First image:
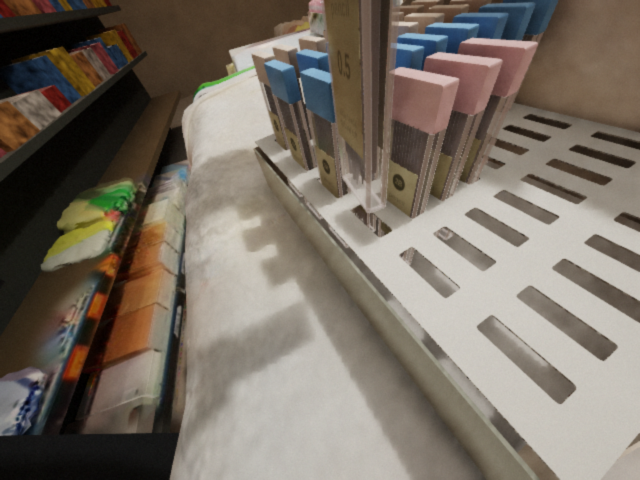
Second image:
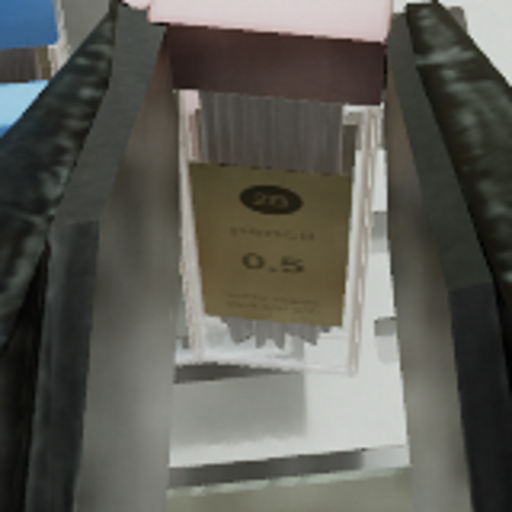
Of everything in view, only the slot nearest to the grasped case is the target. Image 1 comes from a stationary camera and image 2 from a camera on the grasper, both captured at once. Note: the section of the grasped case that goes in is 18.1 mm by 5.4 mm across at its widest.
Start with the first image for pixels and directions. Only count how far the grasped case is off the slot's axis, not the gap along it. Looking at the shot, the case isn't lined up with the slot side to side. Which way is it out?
Left

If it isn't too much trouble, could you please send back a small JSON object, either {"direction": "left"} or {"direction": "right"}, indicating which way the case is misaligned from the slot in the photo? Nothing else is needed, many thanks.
{"direction": "left"}

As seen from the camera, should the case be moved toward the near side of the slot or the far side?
far

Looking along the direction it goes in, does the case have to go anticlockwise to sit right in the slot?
Yes

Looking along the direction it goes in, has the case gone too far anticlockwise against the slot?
No
